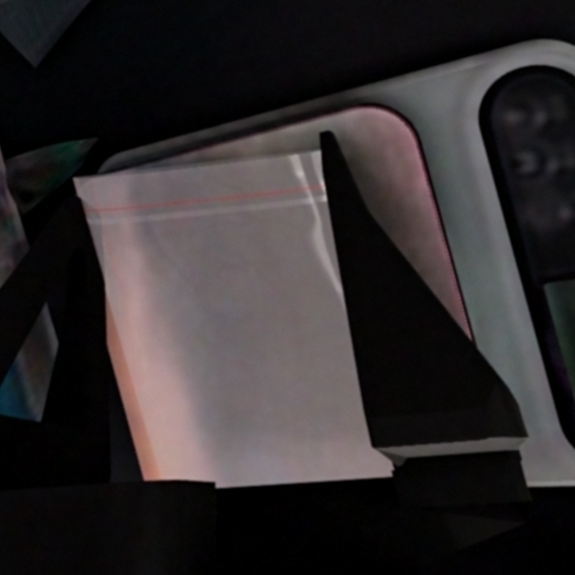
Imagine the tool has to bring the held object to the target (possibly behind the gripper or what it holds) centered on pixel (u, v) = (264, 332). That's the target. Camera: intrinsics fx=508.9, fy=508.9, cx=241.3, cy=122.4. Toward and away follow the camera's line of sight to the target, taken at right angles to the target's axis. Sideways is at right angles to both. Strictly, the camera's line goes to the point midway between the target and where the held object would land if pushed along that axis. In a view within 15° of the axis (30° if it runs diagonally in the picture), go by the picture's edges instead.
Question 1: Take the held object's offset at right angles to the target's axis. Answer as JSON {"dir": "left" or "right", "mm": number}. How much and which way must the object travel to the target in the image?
{"dir": "right", "mm": 5}

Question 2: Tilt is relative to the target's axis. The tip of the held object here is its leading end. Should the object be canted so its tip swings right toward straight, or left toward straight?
Right

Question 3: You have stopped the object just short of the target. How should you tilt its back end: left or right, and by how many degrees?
Left, 4.4°

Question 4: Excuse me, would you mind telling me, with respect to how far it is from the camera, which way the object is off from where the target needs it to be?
Too near the camera

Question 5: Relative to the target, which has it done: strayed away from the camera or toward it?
toward
